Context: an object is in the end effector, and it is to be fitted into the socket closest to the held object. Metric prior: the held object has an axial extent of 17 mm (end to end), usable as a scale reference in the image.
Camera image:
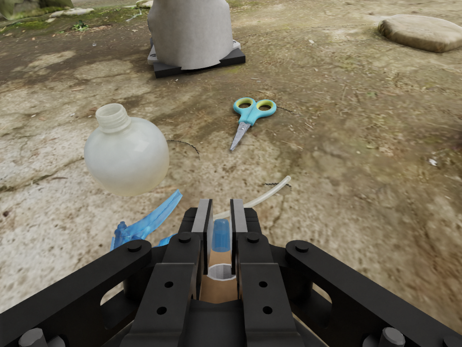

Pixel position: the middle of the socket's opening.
[223, 271]
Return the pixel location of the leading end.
[221, 249]
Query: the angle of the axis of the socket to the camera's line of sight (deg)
62 deg
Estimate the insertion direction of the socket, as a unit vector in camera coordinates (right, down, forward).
[0.00, 0.99, 0.13]
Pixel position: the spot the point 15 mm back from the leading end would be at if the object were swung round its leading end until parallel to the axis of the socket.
[220, 224]
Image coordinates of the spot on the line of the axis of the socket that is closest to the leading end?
[223, 249]
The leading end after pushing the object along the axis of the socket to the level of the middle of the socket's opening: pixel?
[221, 271]
